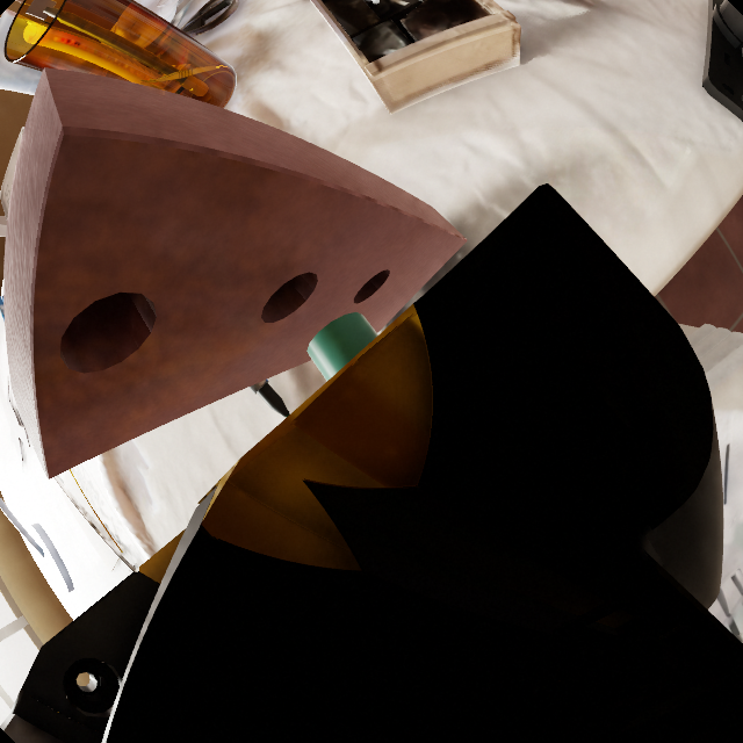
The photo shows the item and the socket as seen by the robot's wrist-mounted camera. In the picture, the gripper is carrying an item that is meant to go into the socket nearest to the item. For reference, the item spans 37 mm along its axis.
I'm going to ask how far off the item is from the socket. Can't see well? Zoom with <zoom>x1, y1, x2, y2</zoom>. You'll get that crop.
<zoom>180, 230, 370, 420</zoom>
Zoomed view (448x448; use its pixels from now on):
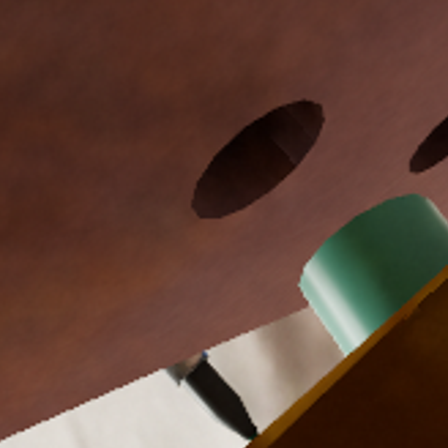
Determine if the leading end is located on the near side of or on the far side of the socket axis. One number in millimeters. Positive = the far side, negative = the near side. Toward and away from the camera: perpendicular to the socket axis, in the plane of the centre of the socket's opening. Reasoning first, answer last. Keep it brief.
Leading end at (365, 246), socket at (259, 161)
Gap along the axis ≈ 14.9 mm
Pushed straight in, it lands at (271, 139)
Its miss has a component of 9.1 px to the near side
Scale that way ≈ 3.83 px/mm
Offset = 9.1 / 3.83 = 2.4 mm
Answer: -2.4
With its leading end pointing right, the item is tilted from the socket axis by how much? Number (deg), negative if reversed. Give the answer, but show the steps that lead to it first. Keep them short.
Leading end at (365, 246)
10 mm back along its center line: (423, 326)
If it were straight, that would be at (433, 323)
The difference has a component of 9.2 px left
At about 10.71 px/mm, that's 9.2 / 10.71 = 0.9 mm
Its tail end leans asin(0.9 / 10) = 5° that way, so its leading end points right
Answer: 5
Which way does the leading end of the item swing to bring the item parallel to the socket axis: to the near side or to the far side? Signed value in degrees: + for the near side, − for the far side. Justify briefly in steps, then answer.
Leading end at (365, 246)
10 mm back along its center line: (423, 326)
If it were straight, that would be at (433, 323)
The difference has a component of 2.2 px to the near side
At about 1.3 px/mm, that's 2.2 / 1.3 = 1.7 mm
Its tail end leans asin(1.7 / 10) = 10° that way, so its leading end points to the far side
Answer: 10
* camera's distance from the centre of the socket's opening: 8.8 cm
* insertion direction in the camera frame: [-0.66, -0.75, 0.10]
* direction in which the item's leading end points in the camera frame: [-0.57, -0.78, 0.26]
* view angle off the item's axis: 67 degrees
